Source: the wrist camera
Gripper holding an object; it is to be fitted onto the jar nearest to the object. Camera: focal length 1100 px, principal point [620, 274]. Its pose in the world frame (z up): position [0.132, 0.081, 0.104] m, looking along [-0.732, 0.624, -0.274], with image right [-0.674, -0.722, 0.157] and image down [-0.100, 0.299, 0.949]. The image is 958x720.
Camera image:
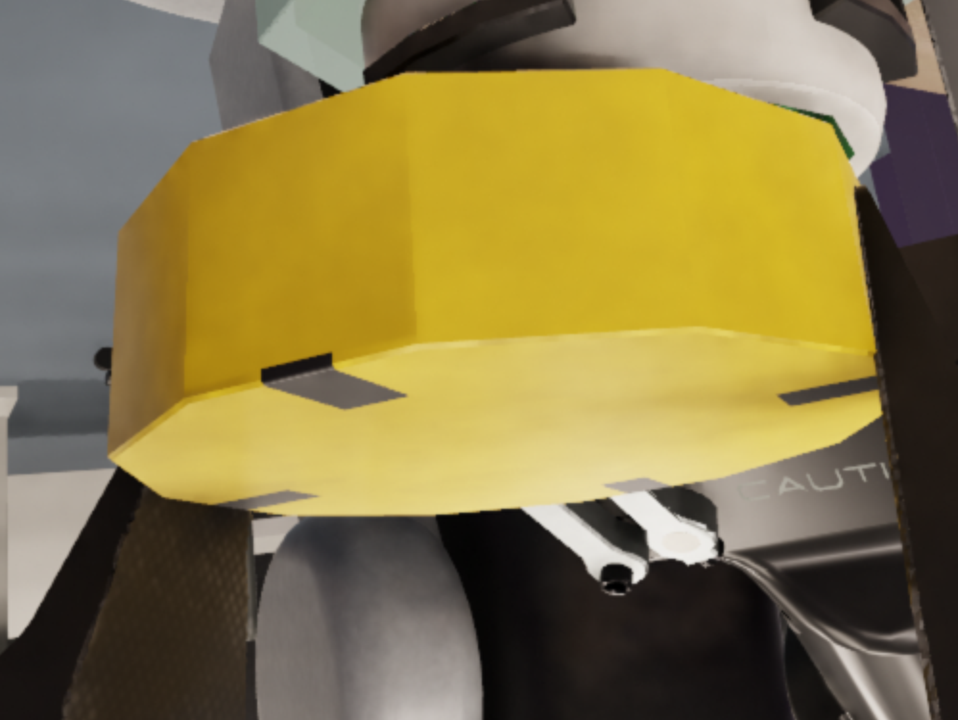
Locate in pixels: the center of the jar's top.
[639, 195]
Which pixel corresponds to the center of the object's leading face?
[509, 249]
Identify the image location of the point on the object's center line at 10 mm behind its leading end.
[518, 358]
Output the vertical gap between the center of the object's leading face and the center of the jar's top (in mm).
3.5
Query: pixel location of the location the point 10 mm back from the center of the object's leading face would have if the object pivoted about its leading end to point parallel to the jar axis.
[524, 359]
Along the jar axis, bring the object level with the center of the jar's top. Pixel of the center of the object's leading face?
[504, 213]
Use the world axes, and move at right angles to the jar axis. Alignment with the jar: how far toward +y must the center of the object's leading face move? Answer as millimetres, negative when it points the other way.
-8.4
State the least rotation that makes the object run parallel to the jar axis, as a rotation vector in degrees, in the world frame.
[-1, -5, 0]
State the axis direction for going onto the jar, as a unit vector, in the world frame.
[0.00, 0.00, -1.00]
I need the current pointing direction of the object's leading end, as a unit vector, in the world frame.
[-0.08, 0.01, -1.00]
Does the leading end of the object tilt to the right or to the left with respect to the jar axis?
right
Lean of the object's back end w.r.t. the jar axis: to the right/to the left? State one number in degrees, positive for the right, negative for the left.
-3
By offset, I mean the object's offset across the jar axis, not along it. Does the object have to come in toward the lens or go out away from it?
out
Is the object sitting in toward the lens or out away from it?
in
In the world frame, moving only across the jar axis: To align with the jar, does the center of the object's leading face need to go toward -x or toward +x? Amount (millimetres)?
8.8 mm -x
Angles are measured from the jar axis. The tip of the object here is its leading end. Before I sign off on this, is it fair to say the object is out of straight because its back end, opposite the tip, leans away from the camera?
No
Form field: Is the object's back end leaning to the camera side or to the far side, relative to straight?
The back end leans 4° to the camera side.
